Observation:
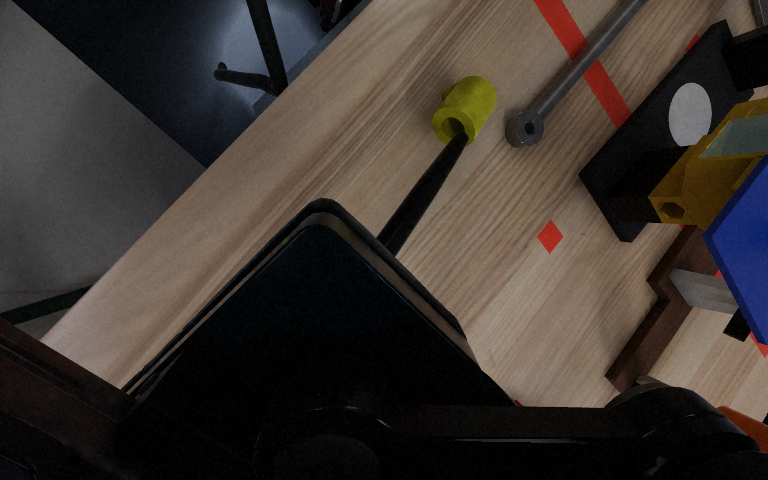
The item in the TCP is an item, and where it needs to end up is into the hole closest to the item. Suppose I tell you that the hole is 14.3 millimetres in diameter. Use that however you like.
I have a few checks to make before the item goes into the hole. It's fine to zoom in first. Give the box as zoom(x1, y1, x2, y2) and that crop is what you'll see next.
zoom(430, 90, 530, 190)
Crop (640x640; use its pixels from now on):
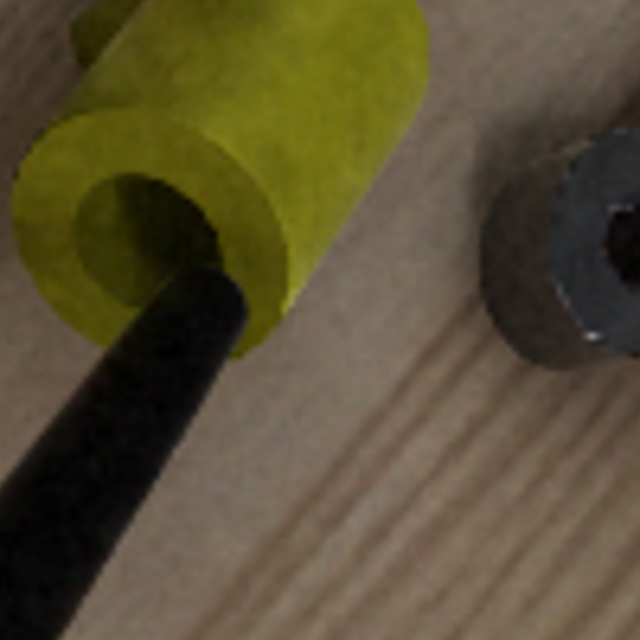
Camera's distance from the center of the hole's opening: 20.0 cm
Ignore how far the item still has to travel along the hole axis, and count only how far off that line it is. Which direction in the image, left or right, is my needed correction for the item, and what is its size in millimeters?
Left, 7.1 mm
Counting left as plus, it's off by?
-7.1 mm
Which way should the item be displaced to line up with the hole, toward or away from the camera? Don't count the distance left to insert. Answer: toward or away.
away
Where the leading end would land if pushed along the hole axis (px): [235, 260]
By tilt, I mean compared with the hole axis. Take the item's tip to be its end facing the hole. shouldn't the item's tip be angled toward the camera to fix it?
yes
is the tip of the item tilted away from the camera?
yes
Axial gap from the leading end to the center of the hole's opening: 5.0 mm
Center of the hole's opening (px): [146, 246]
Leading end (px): [211, 296]
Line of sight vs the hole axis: 44 degrees
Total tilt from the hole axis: 5 degrees
